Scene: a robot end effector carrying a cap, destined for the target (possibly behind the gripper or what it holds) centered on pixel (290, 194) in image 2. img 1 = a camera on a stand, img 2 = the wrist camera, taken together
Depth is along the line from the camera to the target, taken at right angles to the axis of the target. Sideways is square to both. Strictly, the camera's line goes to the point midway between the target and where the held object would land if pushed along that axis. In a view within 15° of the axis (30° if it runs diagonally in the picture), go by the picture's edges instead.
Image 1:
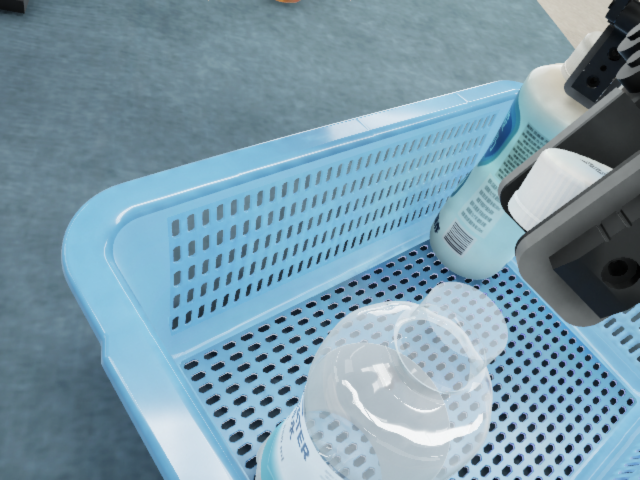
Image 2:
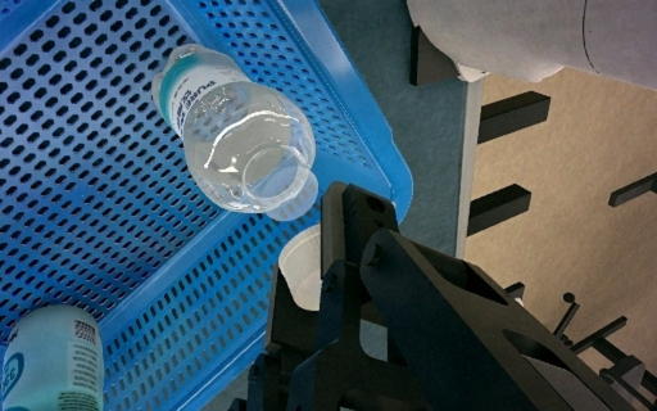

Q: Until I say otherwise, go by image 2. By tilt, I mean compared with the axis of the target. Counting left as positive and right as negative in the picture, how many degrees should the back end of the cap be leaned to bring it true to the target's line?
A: -14°
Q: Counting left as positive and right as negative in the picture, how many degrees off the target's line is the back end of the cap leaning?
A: 14°
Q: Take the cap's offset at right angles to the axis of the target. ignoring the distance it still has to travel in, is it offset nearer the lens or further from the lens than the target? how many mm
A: nearer the lens, 2.9 mm
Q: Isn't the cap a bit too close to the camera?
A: Yes
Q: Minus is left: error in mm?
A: -4.1 mm
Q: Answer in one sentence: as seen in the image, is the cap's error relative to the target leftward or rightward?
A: Its error is leftward.
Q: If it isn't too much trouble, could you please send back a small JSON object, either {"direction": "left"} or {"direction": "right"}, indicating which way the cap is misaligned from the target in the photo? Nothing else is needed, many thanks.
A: {"direction": "left"}
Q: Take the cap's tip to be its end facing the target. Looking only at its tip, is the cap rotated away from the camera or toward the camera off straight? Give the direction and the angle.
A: Toward the camera, 13°
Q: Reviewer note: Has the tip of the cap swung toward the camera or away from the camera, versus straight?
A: The tip has swung 13° toward the camera.
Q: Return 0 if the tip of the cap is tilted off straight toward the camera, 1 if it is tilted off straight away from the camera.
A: 0
